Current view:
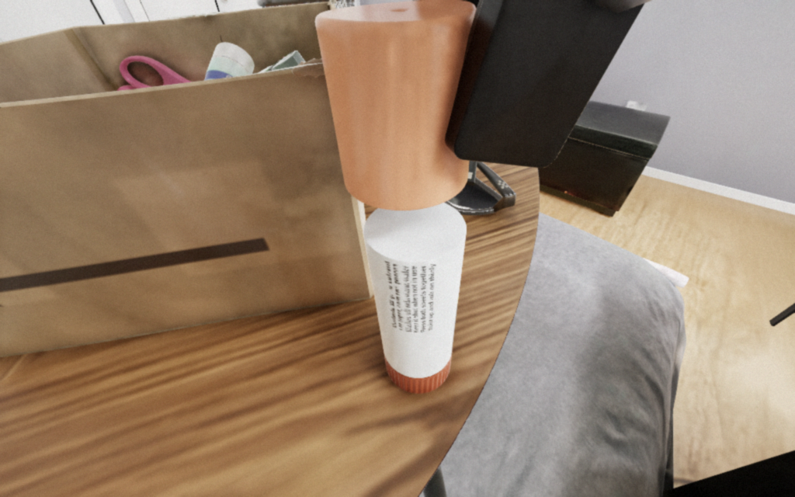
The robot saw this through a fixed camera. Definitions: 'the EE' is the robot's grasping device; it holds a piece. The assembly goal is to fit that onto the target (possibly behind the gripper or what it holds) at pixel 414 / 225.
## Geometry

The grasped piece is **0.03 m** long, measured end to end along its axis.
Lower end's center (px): (405, 174)
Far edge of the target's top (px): (413, 197)
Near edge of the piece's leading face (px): (406, 211)
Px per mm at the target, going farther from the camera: 2.4
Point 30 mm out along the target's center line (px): (411, 104)
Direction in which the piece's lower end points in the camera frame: [0.05, 0.72, 0.69]
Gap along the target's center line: 15.3 mm
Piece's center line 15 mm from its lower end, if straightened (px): (402, 105)
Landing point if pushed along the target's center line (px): (408, 227)
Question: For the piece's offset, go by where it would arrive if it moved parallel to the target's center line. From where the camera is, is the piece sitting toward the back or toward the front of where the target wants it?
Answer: front
